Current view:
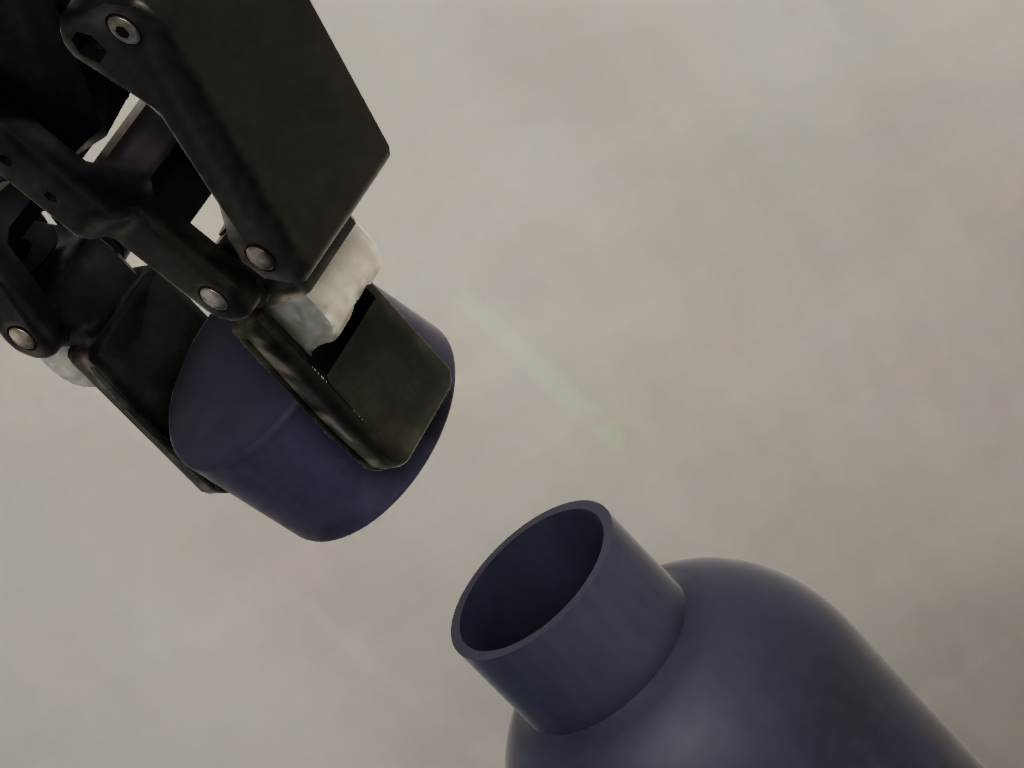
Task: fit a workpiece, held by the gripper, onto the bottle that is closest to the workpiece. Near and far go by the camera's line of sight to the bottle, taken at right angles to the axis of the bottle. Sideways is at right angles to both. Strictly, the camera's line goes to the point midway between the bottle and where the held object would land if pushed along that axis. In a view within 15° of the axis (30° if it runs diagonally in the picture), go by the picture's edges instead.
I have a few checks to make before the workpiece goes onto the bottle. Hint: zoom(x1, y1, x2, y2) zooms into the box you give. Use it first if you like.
zoom(100, 148, 720, 768)
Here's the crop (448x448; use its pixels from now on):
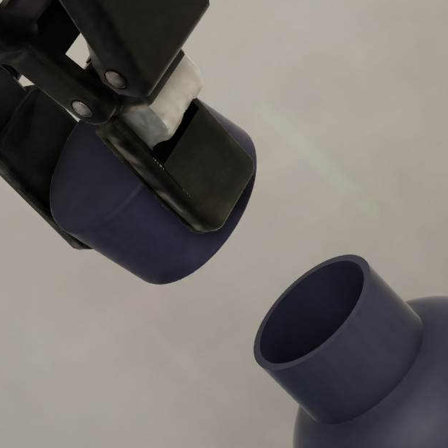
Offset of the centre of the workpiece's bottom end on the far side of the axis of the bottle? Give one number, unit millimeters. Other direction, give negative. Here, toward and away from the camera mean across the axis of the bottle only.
-5.9
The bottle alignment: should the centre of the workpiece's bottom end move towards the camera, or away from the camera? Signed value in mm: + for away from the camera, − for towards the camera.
+5.9
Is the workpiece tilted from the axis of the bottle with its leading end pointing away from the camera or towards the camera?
away
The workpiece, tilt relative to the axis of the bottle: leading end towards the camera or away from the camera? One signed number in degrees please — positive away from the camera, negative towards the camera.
+8
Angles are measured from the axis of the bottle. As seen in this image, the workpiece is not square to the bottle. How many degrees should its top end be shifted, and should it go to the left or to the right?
11 degrees, to the right
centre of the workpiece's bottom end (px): [195, 206]
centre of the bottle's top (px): [311, 311]
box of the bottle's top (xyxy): [253, 254, 370, 369]
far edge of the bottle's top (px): [287, 287]
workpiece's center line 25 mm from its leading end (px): [116, 154]
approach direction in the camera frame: [0.62, 0.66, 0.42]
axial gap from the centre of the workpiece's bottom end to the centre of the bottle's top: 44.4 mm
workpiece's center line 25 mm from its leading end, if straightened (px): [125, 135]
